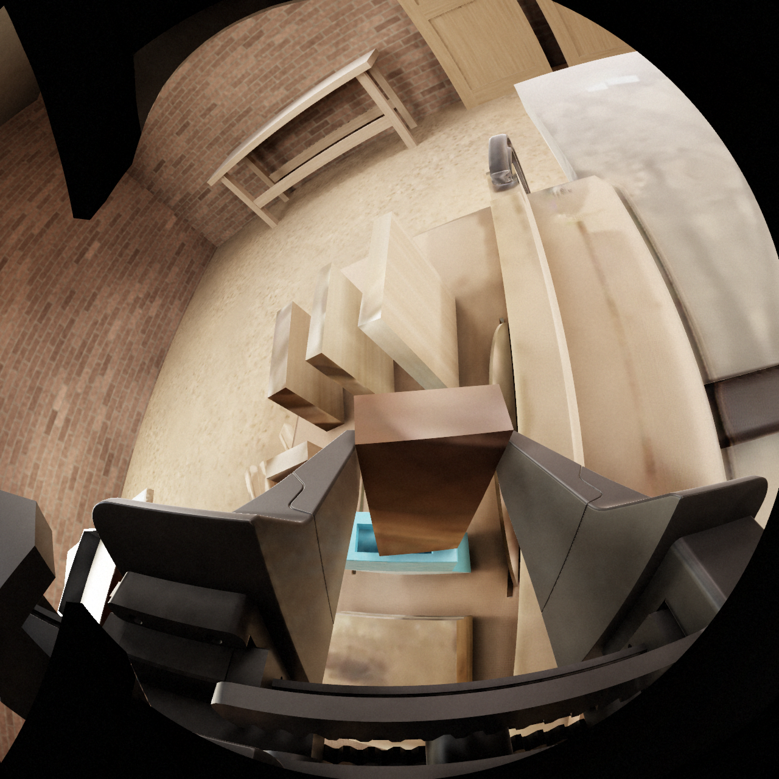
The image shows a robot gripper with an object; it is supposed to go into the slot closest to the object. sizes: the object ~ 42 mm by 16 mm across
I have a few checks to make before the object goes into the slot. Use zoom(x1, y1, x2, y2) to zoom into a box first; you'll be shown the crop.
zoom(280, 370, 500, 590)
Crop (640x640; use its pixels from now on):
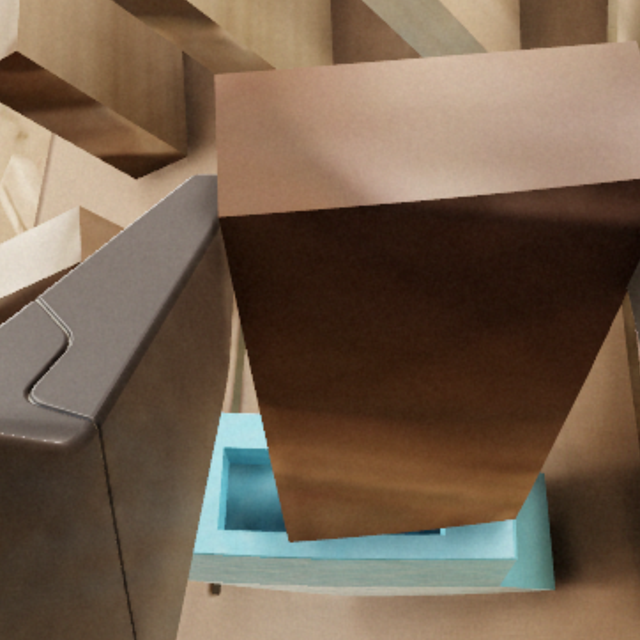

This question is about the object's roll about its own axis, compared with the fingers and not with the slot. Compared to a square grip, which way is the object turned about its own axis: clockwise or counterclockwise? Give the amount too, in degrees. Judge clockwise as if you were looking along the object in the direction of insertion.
Counterclockwise, 4°

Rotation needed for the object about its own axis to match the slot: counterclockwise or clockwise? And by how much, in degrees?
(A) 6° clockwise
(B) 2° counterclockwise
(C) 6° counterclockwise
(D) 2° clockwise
A

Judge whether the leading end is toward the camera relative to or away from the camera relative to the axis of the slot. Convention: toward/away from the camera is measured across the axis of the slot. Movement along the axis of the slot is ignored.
Toward

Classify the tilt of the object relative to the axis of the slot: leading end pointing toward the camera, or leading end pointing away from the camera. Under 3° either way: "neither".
neither

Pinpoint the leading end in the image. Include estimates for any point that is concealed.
[398, 492]

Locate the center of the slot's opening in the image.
[332, 491]

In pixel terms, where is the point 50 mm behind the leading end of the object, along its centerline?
[411, 396]

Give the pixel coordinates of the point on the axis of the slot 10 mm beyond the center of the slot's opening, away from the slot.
[331, 477]

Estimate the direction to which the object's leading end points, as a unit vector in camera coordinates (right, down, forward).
[0.03, 0.63, 0.77]

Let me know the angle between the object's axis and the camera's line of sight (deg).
17°

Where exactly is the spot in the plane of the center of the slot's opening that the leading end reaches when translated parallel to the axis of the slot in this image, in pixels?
[397, 498]
